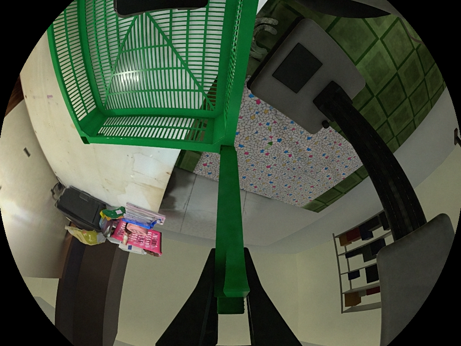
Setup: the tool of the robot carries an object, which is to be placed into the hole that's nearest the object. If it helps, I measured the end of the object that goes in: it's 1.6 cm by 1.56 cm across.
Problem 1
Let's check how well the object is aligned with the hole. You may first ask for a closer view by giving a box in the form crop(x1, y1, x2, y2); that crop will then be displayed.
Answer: crop(180, 120, 280, 220)
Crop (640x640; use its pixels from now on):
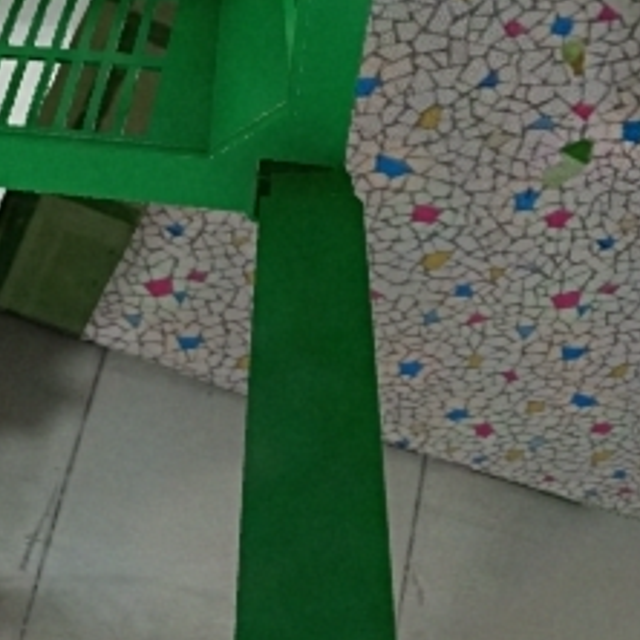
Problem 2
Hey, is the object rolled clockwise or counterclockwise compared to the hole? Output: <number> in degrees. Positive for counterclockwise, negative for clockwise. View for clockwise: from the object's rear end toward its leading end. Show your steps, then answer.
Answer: Across its leading end, its midline runs from [273, 206] to [352, 203]
Matched to the hole, that would run from [273, 201] to [352, 208]
So it's rolled about 8° counterclockwise
Answer: +8
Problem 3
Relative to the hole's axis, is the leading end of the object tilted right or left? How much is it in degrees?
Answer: left, 3°
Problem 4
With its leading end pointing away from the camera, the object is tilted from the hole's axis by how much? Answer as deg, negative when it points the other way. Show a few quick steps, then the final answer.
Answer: Leading end at [313, 205]
50 mm back along its center line: [314, 378]
If it were straight, that would be at [296, 411]
The difference has a component of 31.4 px towards the camera
At about 3.67 px/mm, that's 31.4 / 3.67 = 8.6 mm
Its rear end leans asin(8.6 / 50) = 10° that way, so its leading end points away from the camera
Answer: +10
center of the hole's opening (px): [294, 193]
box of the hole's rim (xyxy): [251, 158, 339, 226]
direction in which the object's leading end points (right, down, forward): [-0.01, -0.65, 0.76]
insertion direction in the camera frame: [0.05, -0.77, 0.64]
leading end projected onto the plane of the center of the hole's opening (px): [313, 194]
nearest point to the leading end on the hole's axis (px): [293, 203]
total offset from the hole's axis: 3.9 mm
